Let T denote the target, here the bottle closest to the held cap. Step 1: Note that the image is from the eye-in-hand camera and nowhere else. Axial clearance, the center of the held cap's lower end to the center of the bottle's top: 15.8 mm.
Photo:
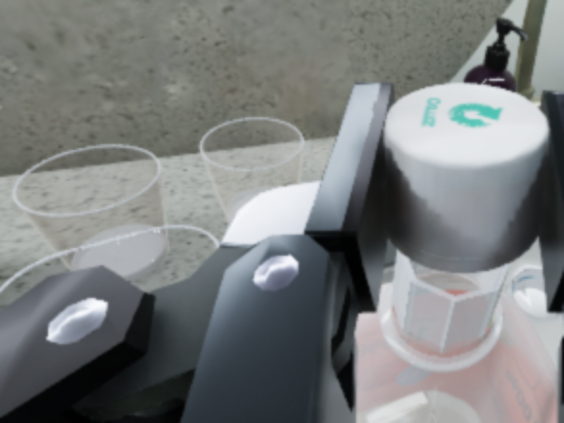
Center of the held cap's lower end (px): (464, 213)
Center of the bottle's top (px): (457, 252)
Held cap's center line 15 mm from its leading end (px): (467, 154)
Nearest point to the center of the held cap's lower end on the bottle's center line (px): (468, 203)
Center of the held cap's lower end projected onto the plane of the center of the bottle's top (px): (453, 262)

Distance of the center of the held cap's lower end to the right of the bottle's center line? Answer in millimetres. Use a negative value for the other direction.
-0.4

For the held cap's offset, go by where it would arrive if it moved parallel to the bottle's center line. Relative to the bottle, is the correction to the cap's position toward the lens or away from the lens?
Away from the lens

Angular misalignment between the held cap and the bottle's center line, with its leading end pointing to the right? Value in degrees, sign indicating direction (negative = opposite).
8
